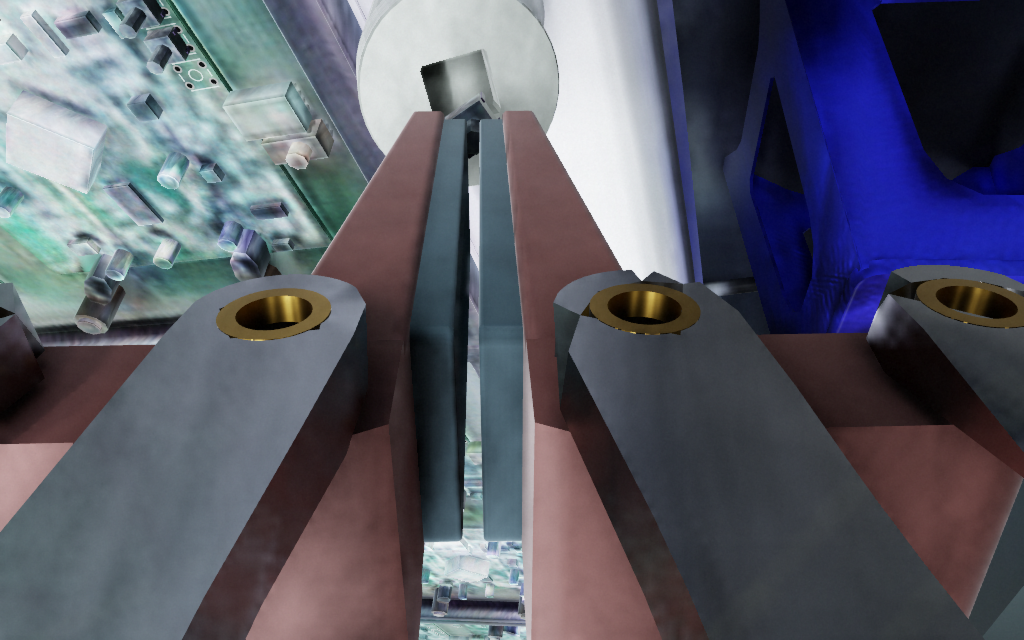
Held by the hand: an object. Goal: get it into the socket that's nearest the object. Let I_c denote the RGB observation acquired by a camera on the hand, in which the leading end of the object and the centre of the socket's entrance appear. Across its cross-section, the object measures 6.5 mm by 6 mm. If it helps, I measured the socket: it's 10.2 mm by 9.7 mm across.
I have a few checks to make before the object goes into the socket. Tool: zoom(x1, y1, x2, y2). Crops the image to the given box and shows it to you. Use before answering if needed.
zoom(320, 0, 560, 240)
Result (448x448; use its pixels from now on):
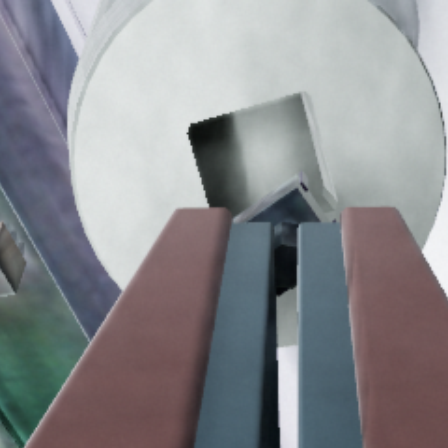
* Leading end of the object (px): (287, 222)
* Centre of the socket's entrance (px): (264, 168)
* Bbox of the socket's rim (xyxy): [185, 89, 339, 244]
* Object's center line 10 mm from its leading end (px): (286, 264)
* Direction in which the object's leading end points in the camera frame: [-0.04, -0.52, 0.85]
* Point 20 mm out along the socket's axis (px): (303, 224)
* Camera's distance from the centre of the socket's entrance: 12.2 cm
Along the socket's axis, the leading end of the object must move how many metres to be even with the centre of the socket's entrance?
Unclear from nearly end-on: about 0.000 to 0.012 m. A side view would help.
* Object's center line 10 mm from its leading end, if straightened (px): (308, 254)
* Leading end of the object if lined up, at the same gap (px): (274, 183)
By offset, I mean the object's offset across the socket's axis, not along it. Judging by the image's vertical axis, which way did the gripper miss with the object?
Down
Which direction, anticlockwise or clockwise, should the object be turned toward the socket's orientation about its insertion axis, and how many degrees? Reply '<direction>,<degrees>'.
clockwise,21
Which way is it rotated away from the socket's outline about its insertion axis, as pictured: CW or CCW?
CCW
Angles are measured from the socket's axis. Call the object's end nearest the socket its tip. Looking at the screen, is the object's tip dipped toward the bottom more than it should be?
No
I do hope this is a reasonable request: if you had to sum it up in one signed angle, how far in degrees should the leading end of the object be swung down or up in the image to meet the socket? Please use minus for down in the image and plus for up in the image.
-4°
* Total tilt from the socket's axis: 10°
